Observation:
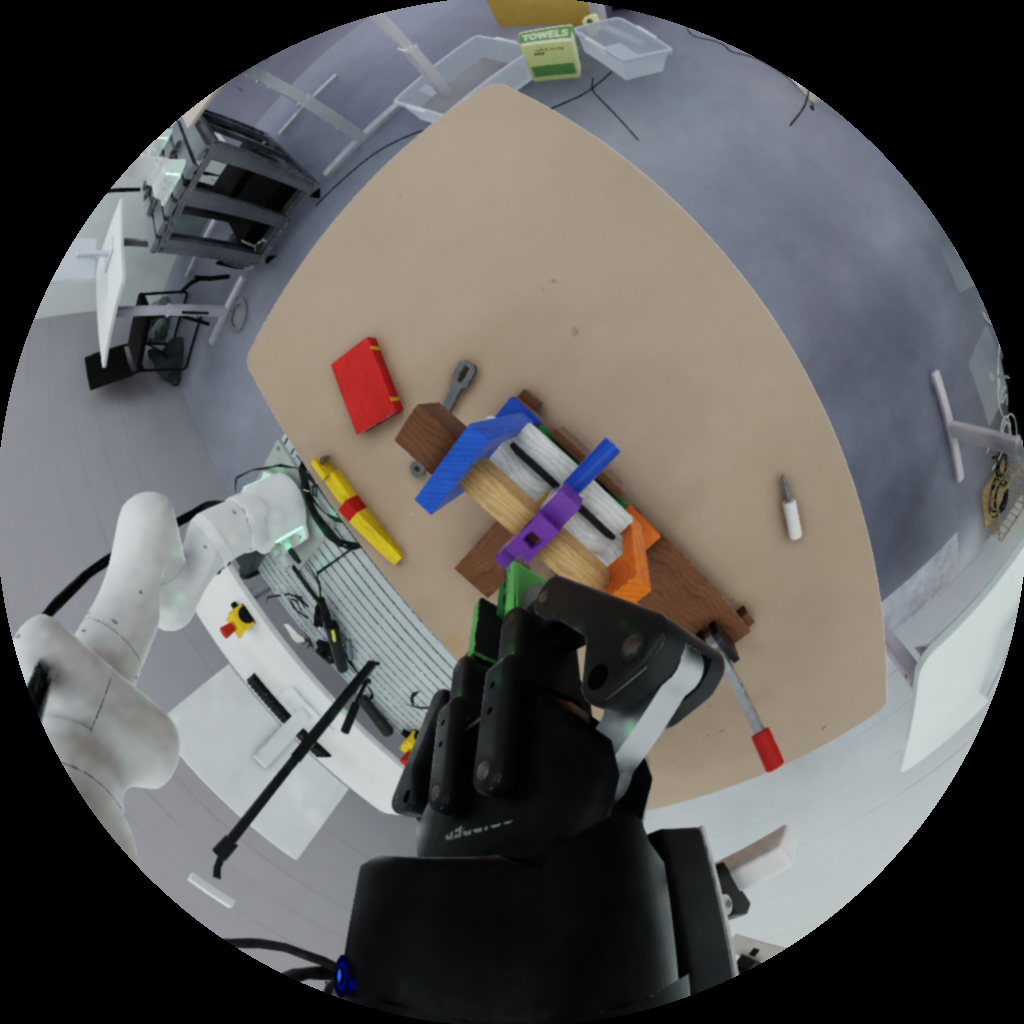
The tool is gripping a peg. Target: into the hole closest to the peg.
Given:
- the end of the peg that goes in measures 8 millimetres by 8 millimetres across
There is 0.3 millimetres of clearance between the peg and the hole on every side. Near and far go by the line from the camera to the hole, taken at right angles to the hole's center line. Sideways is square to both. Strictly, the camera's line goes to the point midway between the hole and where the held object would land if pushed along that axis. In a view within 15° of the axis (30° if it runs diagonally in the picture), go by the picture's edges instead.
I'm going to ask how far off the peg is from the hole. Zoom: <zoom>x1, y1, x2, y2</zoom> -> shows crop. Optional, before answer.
<zoom>490, 490, 590, 590</zoom>
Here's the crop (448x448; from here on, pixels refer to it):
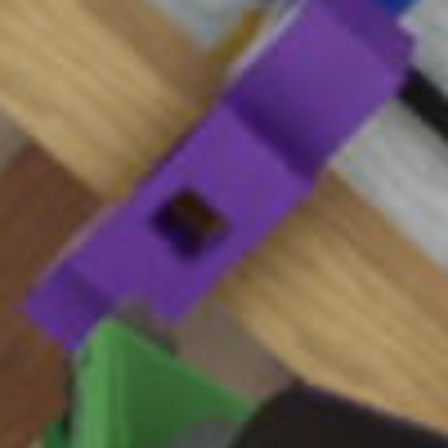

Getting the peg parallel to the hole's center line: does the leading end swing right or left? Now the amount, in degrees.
Unclear from this view: somewhere between 4 degrees left and 32 degrees right. I'd look again from closer, or from another side.

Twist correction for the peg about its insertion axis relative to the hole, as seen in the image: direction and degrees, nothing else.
counterclockwise 12°

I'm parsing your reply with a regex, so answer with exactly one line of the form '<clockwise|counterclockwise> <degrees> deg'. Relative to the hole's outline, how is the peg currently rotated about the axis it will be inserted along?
clockwise 12 deg
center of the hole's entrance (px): [186, 227]
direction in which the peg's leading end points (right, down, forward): [0.03, -0.38, 0.92]
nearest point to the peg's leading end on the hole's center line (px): [134, 317]
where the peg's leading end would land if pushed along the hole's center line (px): [186, 225]
